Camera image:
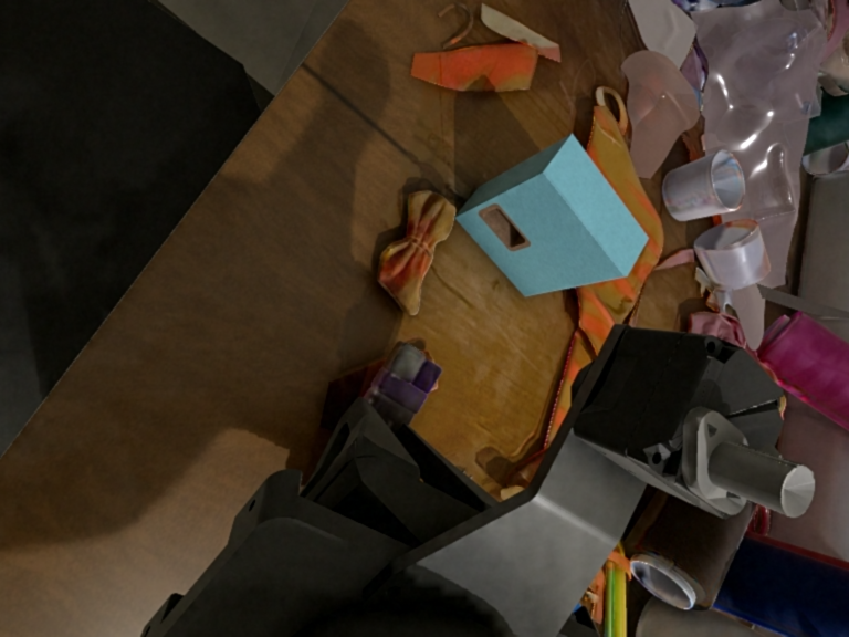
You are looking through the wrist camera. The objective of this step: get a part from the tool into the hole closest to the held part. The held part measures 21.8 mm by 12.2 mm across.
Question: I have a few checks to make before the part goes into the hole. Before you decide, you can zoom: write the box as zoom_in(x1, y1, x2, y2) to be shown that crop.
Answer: zoom_in(280, 170, 620, 510)
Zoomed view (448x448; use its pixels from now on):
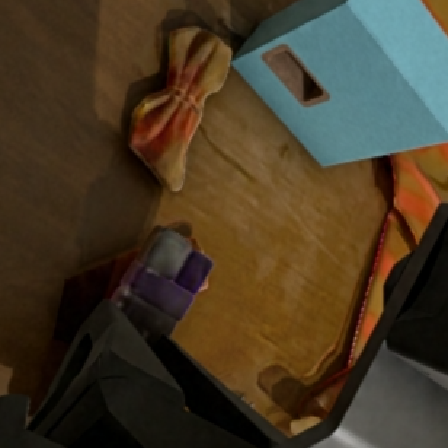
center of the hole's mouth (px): (295, 76)
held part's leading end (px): (186, 240)
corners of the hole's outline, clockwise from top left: (265, 59), (287, 48), (325, 94), (302, 102)
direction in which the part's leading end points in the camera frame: [0.52, -0.84, 0.12]
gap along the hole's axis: 82.8 mm
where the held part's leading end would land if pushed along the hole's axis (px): (309, 73)
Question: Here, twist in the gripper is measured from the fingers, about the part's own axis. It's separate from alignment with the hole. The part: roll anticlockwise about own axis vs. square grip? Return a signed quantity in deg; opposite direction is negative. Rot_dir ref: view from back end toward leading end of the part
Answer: +3
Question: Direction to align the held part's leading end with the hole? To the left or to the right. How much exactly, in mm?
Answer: 3.6 mm left
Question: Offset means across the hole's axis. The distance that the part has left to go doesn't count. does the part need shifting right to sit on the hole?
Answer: no
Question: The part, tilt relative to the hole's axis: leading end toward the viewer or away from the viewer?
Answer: toward
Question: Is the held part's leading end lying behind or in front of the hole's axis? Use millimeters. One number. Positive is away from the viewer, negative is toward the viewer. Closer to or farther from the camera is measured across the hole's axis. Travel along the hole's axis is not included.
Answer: -6.6
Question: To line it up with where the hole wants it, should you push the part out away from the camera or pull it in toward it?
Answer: Push out
